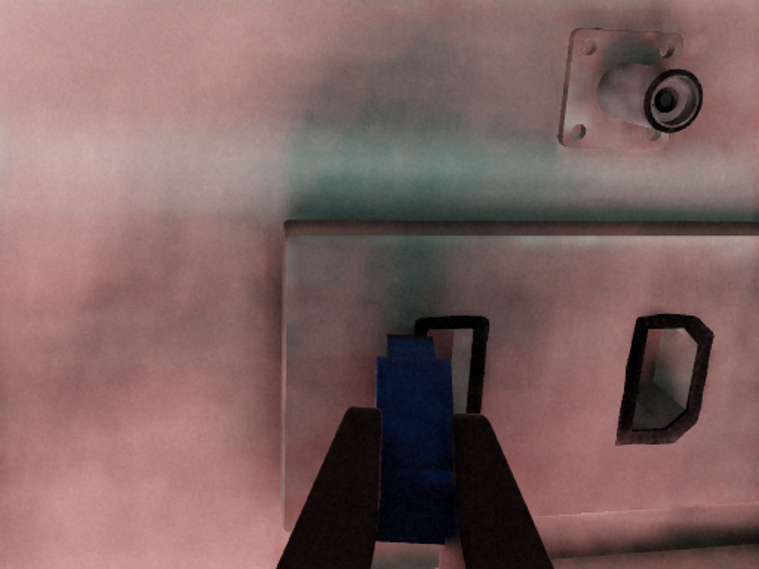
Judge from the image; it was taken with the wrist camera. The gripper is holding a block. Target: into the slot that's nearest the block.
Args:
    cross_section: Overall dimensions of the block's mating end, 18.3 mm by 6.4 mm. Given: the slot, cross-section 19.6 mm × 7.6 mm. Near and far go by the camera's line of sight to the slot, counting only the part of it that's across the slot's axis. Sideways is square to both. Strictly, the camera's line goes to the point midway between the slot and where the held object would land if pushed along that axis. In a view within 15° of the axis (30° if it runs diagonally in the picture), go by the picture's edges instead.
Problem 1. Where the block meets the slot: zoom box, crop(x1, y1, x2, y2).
crop(210, 150, 570, 510)
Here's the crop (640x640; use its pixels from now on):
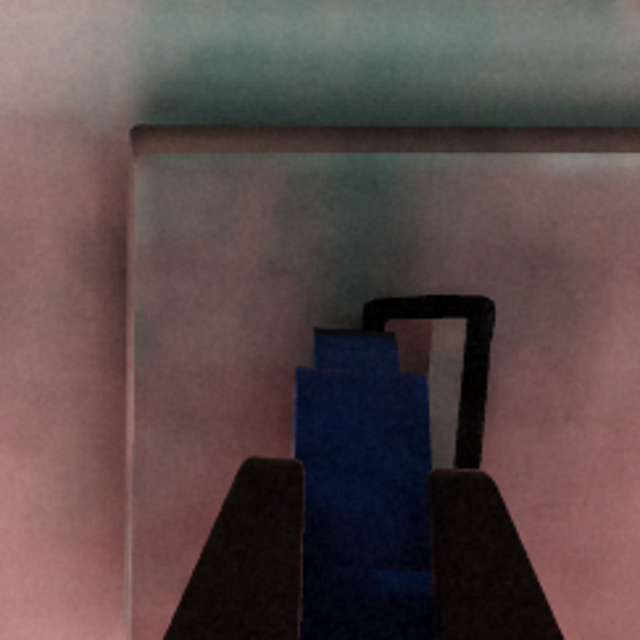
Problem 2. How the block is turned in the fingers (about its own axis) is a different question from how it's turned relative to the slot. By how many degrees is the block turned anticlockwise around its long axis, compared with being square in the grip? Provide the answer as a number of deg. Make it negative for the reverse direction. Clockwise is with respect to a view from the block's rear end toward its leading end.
+1
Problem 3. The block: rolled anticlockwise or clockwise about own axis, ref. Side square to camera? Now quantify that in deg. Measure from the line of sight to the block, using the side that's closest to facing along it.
clockwise, 7 deg
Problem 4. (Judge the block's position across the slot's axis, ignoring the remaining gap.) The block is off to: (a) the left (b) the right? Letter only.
a
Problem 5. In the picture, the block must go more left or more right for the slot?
More right
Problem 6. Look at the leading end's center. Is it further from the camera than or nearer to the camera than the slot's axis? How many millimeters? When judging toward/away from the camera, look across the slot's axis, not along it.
nearer, 6 mm
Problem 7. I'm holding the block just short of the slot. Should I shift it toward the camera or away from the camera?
I should shift it away from the camera.
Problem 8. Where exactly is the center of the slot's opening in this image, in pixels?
[419, 422]
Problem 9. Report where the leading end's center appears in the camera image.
[346, 434]
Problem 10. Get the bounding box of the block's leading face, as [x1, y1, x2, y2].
[300, 327, 395, 535]
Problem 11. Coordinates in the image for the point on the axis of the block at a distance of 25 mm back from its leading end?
[358, 617]
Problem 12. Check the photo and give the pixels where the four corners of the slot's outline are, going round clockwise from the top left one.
[384, 318], [470, 316], [452, 519], [369, 523]
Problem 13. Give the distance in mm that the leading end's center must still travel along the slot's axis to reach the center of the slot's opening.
8 mm
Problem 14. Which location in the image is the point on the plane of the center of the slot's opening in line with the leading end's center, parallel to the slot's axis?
[328, 393]
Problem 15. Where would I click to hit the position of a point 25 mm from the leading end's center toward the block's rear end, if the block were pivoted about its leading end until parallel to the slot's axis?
[425, 610]
